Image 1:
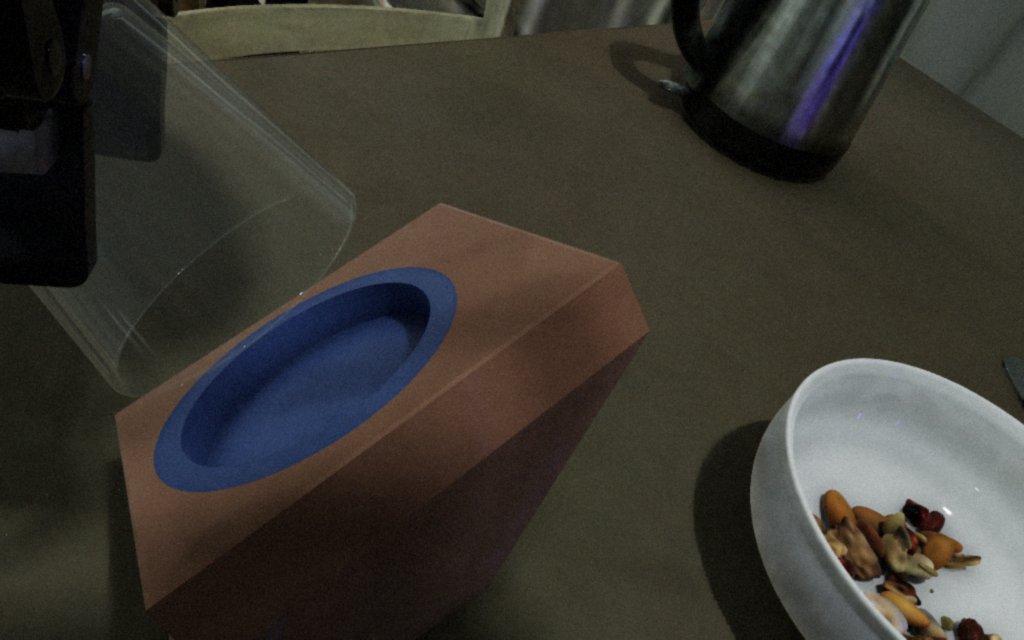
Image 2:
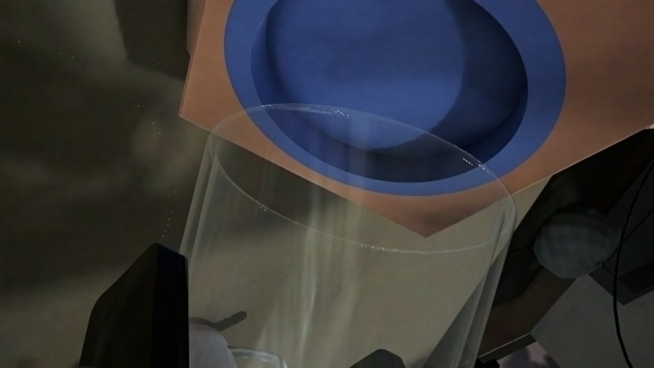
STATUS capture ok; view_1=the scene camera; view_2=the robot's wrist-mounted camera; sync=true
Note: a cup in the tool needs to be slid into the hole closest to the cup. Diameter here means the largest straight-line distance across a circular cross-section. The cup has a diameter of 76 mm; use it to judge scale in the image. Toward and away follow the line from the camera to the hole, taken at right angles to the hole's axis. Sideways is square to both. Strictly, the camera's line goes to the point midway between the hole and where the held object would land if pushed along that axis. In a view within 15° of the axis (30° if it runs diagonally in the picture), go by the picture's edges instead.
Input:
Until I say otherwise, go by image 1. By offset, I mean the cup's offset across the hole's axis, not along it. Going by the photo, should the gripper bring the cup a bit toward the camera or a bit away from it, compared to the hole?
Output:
A bit away from the camera, 1.8 mm.

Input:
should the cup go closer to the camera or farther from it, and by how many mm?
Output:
farther from the camera, 1.8 mm

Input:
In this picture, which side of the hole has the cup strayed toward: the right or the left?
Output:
It has strayed toward the left.

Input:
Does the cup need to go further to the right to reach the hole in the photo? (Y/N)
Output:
Y

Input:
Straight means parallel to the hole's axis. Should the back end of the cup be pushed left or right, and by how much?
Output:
Right, 7°

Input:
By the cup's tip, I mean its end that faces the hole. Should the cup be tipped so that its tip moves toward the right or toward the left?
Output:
Its tip should move toward the left.

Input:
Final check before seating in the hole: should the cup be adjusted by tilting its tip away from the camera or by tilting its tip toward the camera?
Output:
It should be adjusted by tilting its tip 4° toward the camera.
